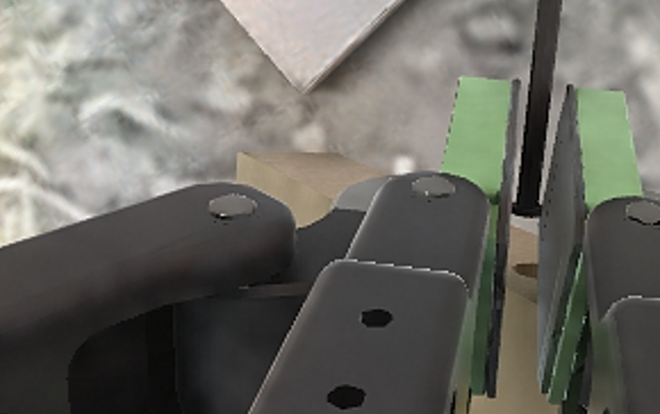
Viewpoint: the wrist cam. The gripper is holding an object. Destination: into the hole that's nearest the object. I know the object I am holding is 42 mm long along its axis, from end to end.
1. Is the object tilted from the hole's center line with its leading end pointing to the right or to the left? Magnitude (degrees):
0°
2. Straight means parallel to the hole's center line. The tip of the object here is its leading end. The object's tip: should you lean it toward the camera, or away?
toward
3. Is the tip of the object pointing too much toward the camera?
No
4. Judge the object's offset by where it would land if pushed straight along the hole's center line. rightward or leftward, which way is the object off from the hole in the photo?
leftward
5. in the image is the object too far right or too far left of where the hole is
too far left
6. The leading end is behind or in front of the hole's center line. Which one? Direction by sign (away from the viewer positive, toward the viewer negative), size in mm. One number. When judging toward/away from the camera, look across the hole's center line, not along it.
-14.5
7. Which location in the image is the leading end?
(526, 213)
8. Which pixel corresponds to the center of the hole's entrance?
(543, 271)
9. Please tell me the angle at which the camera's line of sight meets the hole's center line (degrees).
76
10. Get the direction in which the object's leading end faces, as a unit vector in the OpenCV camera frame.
[-0.10, 0.97, 0.21]
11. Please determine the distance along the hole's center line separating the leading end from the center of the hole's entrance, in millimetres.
12.3
